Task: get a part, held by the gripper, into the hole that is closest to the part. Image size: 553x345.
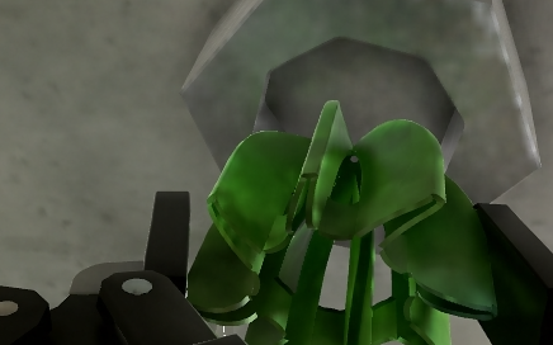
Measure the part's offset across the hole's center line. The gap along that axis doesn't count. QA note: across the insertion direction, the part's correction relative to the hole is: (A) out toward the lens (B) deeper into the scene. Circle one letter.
A

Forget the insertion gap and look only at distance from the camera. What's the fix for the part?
Move it toward the camera.

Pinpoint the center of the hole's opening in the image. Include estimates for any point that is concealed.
(354, 130)

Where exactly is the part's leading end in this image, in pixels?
(354, 159)

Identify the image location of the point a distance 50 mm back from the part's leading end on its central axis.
(329, 305)

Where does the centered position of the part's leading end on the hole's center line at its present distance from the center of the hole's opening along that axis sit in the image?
(351, 150)

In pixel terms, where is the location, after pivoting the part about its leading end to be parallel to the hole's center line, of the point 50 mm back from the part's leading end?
(330, 314)

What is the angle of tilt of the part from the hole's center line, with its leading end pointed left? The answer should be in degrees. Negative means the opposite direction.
0

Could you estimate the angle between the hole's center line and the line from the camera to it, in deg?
34°

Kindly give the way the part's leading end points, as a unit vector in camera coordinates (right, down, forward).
[0.23, -0.50, 0.84]

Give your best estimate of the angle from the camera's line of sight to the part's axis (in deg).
34°

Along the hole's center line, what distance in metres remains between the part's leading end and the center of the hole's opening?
0.0086 m

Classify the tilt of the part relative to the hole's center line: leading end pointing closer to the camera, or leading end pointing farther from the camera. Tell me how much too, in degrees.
farther, 2°

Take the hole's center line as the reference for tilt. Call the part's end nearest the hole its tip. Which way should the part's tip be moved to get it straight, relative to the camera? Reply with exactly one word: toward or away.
toward

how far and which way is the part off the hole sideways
1.0 mm right

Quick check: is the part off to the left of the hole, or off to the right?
It's off to the right.

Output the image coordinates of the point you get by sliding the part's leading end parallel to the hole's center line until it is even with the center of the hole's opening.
(357, 139)
